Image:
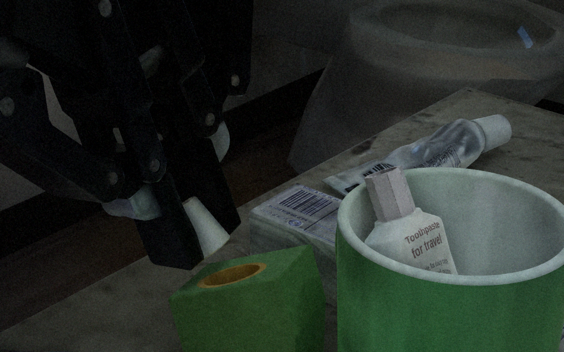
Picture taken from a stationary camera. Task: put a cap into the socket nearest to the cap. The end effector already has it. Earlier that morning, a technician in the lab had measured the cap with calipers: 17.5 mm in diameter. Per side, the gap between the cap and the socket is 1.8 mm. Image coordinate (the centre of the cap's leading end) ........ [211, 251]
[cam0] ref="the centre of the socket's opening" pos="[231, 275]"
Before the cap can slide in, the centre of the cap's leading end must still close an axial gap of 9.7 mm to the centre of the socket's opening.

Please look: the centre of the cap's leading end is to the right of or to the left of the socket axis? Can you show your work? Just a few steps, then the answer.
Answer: Leading end at [211, 251], socket at [231, 275]
Gap along the axis ≈ 9.7 mm
Pushed straight in, it lands at [218, 276]
Its miss has a component of 13.1 px left
Scale that way ≈ 2.79 px/mm
Offset = 13.1 / 2.79 = 4.7 mm
Final answer: left
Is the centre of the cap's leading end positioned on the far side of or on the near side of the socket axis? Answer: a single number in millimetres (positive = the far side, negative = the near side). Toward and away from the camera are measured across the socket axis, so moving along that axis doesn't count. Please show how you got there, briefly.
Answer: Leading end at [211, 251], socket at [231, 275]
Gap along the axis ≈ 9.7 mm
Pushed straight in, it lands at [218, 276]
Its miss has a component of 2.2 px to the far side
Scale that way ≈ 0.62 px/mm
Offset = 2.2 / 0.62 = 3.5 mm
Final answer: 3.5
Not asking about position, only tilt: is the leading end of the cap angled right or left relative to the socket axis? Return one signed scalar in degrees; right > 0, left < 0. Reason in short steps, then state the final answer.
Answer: Leading end at [211, 251]
10 mm back along its center line: [194, 229]
If it were straight, that would be at [203, 224]
The difference has a component of 9.7 px left
At about 2.8 px/mm, that's 9.7 / 2.8 = 3.5 mm
Its tail end leans asin(3.5 / 10) = 20° that way, so its leading end points right
Final answer: 20
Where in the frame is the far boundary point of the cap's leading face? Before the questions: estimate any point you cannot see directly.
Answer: [210, 247]
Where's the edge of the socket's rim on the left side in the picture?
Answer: [203, 283]
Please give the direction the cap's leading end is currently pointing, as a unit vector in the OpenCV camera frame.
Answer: [0.58, 0.80, 0.12]
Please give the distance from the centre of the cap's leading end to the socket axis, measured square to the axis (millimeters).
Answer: 5.9 mm
